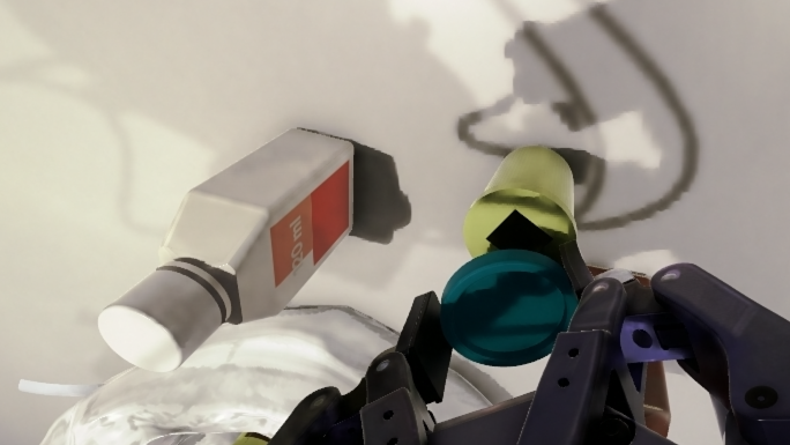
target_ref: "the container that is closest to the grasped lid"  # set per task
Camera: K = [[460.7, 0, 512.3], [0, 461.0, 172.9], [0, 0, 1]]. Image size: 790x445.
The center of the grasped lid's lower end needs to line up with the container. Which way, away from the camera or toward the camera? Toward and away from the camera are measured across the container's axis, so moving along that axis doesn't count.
toward

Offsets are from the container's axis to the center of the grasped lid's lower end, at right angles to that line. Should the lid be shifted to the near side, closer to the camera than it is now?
Yes

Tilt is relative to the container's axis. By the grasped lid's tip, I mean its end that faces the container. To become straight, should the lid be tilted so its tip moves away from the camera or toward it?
It should be tilted so its tip moves toward the camera.

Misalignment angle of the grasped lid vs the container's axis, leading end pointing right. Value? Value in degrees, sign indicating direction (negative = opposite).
-15

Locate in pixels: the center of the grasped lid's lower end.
(508, 304)

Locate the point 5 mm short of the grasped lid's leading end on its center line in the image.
(509, 313)

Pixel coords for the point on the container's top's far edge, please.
(507, 281)

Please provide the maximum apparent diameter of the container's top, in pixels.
115 px

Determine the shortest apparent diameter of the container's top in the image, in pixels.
94 px

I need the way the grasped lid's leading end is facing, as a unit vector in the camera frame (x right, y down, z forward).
[-0.10, -0.45, 0.89]

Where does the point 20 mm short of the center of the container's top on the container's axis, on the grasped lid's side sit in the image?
(510, 270)

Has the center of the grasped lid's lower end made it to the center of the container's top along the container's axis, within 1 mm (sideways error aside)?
no

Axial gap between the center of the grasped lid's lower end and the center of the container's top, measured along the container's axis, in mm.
19.9 mm

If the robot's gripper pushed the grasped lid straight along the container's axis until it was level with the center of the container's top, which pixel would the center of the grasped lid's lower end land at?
(517, 270)
